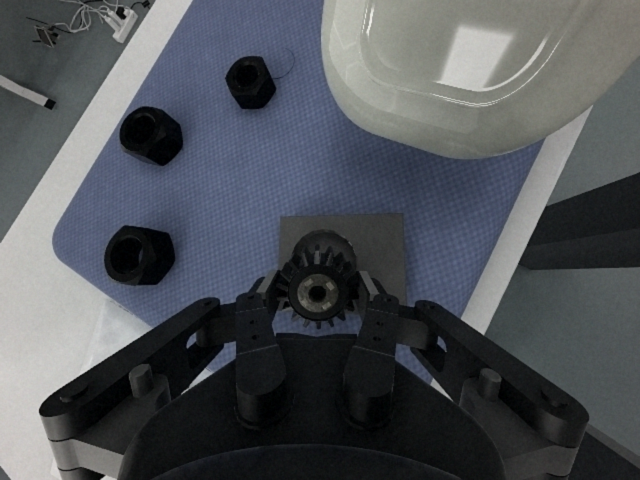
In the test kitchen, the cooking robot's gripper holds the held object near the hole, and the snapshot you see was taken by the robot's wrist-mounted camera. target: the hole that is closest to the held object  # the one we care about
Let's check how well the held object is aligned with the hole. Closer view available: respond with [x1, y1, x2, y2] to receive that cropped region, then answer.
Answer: [210, 190, 400, 380]
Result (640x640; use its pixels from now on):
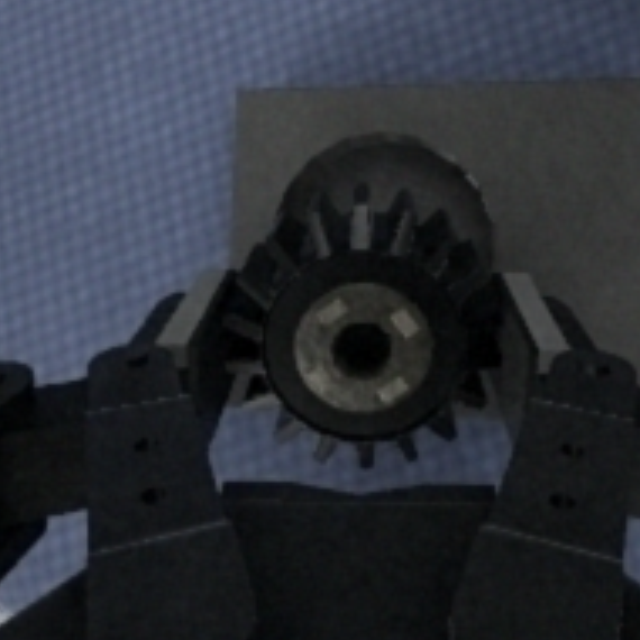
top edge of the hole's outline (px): (379, 131)
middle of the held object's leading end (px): (364, 304)
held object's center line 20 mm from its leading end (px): (363, 344)
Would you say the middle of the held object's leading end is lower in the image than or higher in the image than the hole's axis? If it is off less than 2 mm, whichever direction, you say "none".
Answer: lower
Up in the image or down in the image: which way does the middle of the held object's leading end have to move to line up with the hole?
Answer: up
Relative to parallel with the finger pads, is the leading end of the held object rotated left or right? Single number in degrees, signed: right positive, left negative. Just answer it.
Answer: 0
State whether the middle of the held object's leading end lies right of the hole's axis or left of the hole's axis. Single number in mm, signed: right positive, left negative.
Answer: -0.4
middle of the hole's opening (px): (379, 242)
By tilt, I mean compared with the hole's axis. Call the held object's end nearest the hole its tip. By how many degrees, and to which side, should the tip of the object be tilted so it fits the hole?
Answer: 9° to the right
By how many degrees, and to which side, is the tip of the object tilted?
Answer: 9° to the left
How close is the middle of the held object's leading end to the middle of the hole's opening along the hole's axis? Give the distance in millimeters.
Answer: Can't tell exactly from nearly end-on: about 3 to 21 mm. A look from the side would help.
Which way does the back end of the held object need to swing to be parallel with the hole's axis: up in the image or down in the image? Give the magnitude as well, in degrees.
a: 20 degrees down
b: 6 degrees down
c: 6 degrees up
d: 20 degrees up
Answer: d
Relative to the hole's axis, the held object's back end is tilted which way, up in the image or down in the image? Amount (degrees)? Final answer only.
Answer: down, 20 degrees
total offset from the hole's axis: 13.8 mm
